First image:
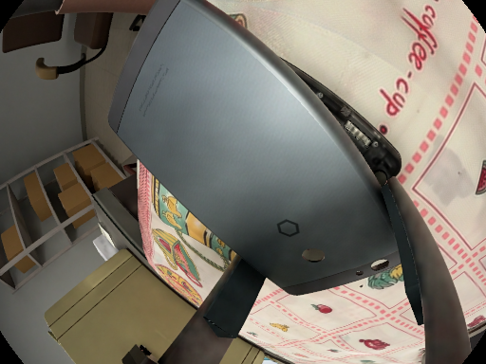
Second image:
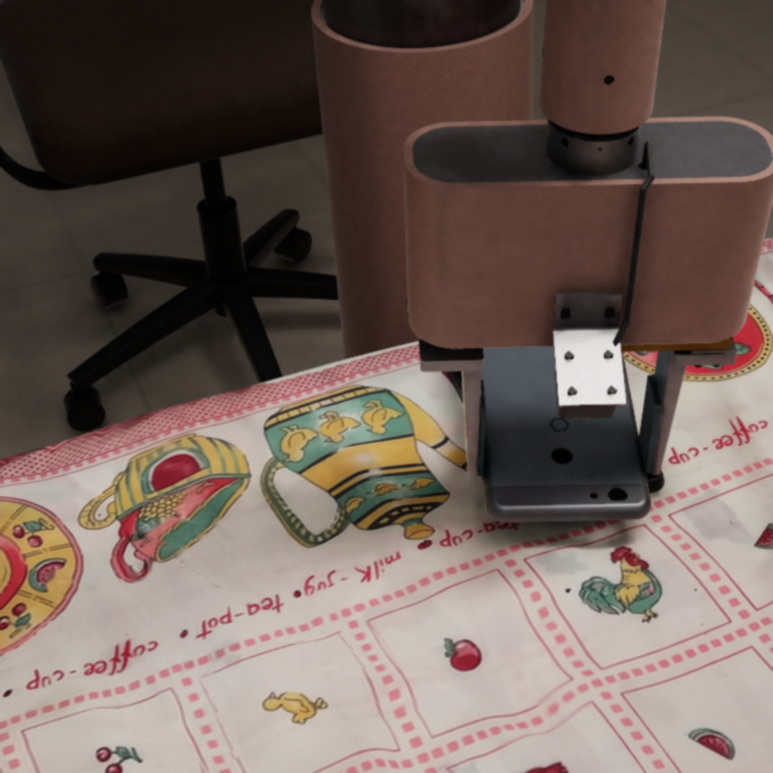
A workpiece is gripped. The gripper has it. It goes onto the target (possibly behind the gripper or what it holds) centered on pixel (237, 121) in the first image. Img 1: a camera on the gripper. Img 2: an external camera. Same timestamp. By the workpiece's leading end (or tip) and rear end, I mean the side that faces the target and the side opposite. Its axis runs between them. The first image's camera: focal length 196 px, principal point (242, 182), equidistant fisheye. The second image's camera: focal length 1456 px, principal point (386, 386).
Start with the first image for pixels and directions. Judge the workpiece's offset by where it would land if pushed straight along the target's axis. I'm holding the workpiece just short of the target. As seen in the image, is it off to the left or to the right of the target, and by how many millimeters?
To the right, 20.0 mm

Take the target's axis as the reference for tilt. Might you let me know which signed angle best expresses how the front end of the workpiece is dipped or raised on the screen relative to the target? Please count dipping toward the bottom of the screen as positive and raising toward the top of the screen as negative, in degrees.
-4°

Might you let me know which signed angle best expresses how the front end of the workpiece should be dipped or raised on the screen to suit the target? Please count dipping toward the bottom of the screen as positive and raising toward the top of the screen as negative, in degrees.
+4°

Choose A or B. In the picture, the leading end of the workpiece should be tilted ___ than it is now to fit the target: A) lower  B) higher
A

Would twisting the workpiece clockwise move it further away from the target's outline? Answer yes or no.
Yes

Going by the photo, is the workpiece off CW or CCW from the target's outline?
It's off 14° CW.

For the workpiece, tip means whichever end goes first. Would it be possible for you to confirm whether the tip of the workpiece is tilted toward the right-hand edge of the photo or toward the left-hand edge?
It is tilted toward the left-hand edge.

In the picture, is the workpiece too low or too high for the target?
It's too low in the picture.

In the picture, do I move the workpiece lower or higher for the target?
Move it higher in the picture.

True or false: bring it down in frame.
False
